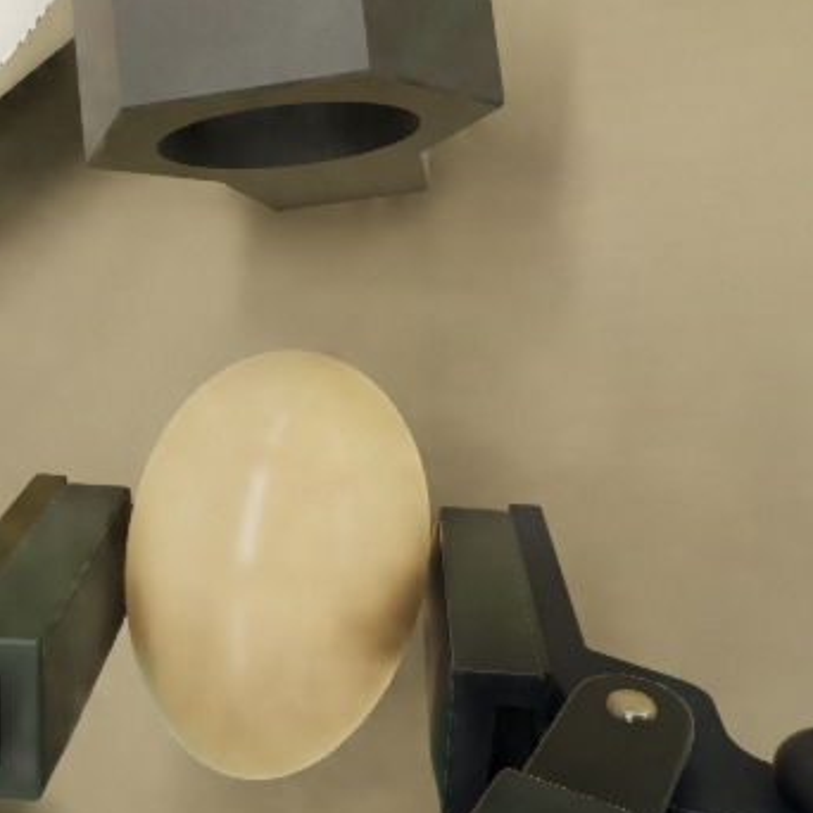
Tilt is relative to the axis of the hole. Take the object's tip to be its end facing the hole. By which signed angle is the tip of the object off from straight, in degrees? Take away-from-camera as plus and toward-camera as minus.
-9.0°
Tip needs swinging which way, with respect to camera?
Away from the camera.
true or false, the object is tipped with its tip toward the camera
true
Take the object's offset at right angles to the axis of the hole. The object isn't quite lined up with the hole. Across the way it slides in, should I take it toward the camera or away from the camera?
away
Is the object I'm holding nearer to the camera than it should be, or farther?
It's nearer than it should be.
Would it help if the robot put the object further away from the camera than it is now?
Yes
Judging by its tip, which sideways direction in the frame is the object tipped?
Right
